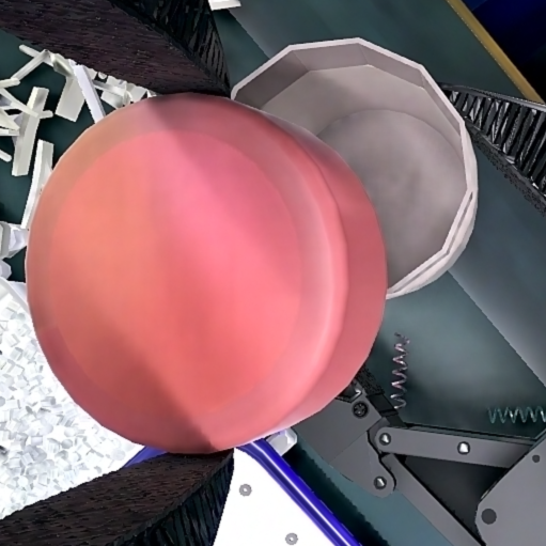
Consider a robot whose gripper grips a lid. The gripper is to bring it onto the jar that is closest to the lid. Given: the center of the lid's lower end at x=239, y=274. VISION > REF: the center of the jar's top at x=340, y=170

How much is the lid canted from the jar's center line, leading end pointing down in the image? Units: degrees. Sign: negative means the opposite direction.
0
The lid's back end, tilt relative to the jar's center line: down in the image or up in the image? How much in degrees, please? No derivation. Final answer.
0°
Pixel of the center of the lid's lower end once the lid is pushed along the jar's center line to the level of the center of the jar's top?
x=260, y=274
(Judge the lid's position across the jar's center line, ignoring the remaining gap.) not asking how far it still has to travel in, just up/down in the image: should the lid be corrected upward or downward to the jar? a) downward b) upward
b
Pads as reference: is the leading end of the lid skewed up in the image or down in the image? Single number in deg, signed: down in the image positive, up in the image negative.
0
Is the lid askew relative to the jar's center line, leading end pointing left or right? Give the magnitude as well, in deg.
Right, 16°
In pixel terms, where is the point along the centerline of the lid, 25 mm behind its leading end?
x=176, y=274
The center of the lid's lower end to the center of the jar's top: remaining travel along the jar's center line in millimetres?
Can't tell exactly when looking along the axis: probably 4 to 28 mm. A look from the side would settle it.
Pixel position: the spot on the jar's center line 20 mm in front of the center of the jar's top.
x=327, y=160
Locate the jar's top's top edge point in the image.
x=340, y=37
